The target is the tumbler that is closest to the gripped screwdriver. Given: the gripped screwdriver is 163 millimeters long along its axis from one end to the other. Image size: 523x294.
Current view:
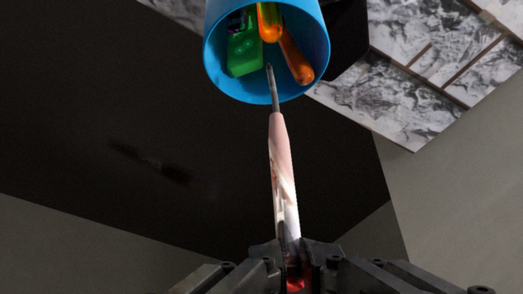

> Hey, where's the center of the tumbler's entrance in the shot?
[266, 57]
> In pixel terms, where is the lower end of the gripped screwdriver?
[268, 63]
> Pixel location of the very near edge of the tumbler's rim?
[260, 2]
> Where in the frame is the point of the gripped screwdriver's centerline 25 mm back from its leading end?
[270, 87]
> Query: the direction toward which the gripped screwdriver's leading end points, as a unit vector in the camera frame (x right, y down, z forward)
[-0.05, -0.71, 0.71]
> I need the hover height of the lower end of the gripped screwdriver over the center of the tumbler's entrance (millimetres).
2.0
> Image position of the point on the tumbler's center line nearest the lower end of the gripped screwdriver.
[266, 58]
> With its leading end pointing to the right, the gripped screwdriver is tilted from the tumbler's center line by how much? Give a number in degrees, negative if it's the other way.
0
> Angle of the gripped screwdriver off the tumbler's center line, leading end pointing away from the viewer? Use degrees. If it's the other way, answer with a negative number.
1
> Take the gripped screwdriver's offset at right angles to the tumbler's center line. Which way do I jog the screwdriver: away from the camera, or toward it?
toward
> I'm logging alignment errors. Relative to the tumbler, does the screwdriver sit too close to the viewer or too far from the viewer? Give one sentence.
It sits too far from the viewer.
